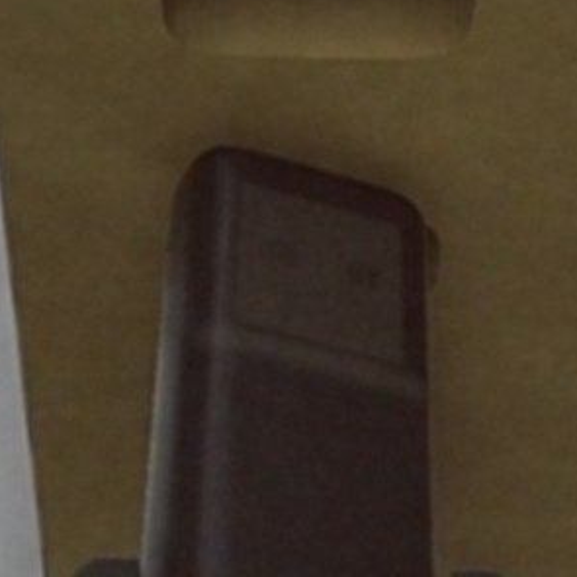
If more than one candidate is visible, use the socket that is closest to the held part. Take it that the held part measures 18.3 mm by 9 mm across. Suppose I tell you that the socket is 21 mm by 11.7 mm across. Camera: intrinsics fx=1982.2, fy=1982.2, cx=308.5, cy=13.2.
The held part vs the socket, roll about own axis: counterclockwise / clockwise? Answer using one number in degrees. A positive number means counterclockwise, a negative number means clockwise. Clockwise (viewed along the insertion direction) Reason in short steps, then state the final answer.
Across its leading end, its midline runs from (182, 162) to (411, 229)
Matched to the socket, that would run from (174, 192) to (423, 200)
So it's rolled about 22° clockwise
Answer: -22

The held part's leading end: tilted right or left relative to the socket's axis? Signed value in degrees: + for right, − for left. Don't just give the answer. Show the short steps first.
Leading end at (299, 196)
20 mm back along its center line: (293, 433)
If it were straight, that would be at (294, 431)
The difference has a component of 1.5 px left
At about 15.19 px/mm, that's 1.5 / 15.19 = 0.1 mm
Its back end leans asin(0.1 / 20) = 0° that way
Answer: 0

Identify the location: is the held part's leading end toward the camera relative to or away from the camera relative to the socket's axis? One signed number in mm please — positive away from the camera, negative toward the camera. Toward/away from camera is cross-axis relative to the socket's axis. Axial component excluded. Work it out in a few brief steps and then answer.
Leading end at (299, 196), socket at (303, 261)
Gap along the axis ≈ 1.3 mm
Pushed straight in, it lands at (299, 182)
Its miss has a component of 78.4 px toward the camera
Scale that way ≈ 8.41 px/mm
Offset = 78.4 / 8.41 = 9.3 mm
Answer: -9.3

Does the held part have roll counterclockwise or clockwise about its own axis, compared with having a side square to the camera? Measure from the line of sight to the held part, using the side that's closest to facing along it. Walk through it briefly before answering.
Across its leading end, its midline runs from (182, 162) to (411, 229)
Square to the camera, that would run from (174, 193) to (424, 199)
So it's rolled about 23° clockwise
Answer: clockwise

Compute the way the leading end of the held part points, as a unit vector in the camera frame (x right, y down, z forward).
[0.02, -0.72, 0.70]

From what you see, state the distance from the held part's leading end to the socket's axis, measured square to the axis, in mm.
9.3 mm
